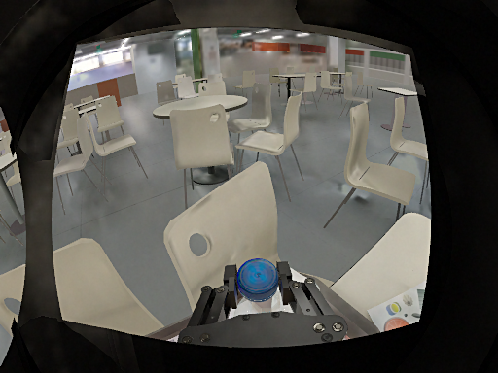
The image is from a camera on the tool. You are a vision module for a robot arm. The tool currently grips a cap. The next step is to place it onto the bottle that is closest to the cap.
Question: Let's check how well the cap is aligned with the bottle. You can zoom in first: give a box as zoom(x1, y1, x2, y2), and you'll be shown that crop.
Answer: zoom(210, 240, 310, 340)
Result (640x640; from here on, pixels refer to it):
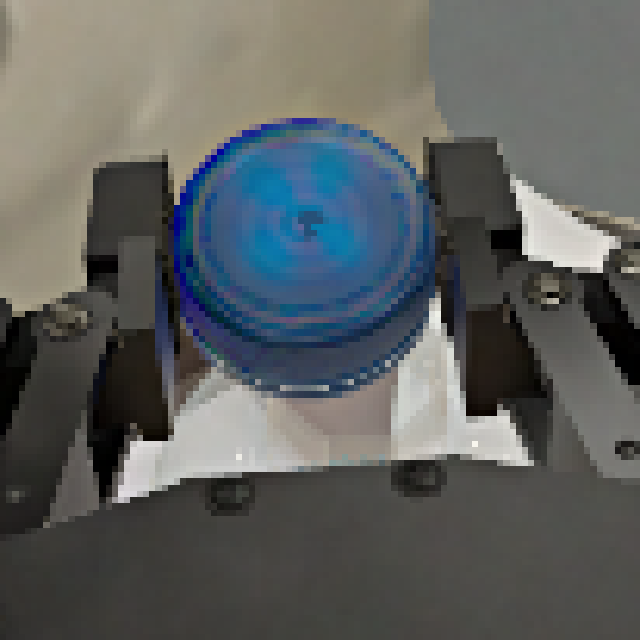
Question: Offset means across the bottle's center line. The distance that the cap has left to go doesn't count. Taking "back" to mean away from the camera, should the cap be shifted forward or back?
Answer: back
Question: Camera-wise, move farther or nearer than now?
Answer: Farther
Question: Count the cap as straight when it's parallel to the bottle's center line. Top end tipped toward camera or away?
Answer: toward
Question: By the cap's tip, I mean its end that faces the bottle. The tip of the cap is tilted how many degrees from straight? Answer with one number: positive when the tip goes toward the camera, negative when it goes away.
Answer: -7°
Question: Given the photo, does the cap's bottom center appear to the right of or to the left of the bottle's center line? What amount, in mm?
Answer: left, 6.5 mm
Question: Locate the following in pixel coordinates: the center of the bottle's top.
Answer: (357, 366)
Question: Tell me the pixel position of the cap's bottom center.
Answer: (306, 287)
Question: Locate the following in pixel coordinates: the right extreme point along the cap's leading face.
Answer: (433, 285)
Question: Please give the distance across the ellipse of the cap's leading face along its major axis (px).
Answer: 254 px
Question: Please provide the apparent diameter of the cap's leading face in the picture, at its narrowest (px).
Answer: 220 px
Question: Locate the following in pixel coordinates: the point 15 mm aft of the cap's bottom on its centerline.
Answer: (304, 231)
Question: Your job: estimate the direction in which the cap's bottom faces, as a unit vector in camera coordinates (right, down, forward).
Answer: [0.05, 0.77, 0.63]
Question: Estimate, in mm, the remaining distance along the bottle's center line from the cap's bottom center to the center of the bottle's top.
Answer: 23.1 mm
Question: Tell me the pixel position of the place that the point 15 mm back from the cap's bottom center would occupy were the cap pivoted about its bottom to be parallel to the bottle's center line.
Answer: (304, 217)
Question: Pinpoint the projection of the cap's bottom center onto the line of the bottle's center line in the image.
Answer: (359, 274)
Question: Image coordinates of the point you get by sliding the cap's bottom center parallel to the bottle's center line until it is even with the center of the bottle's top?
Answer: (309, 379)
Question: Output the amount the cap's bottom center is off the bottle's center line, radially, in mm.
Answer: 6.8 mm
